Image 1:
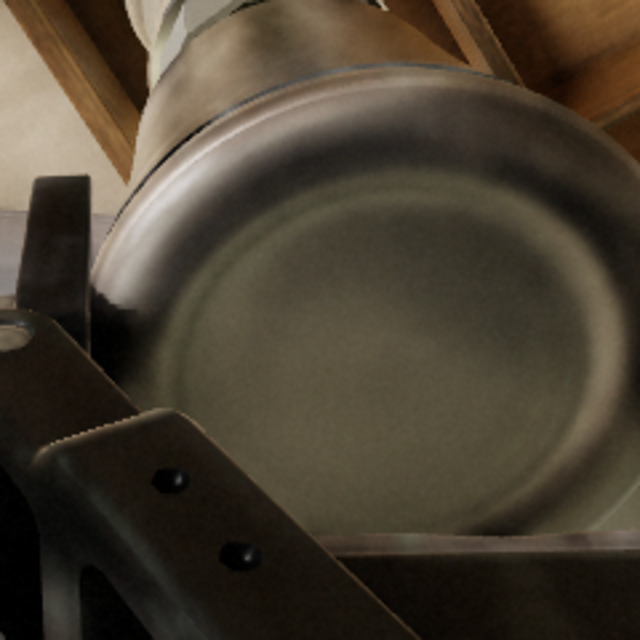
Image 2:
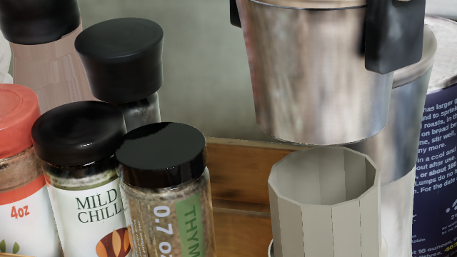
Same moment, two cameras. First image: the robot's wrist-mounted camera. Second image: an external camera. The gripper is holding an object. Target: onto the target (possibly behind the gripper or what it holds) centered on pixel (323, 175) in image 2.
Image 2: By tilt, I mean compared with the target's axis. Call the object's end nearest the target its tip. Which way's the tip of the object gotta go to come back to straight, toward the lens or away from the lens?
Away

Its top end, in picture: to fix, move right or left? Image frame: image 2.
left

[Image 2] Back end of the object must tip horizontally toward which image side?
Left

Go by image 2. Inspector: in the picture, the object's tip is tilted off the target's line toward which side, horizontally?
Left
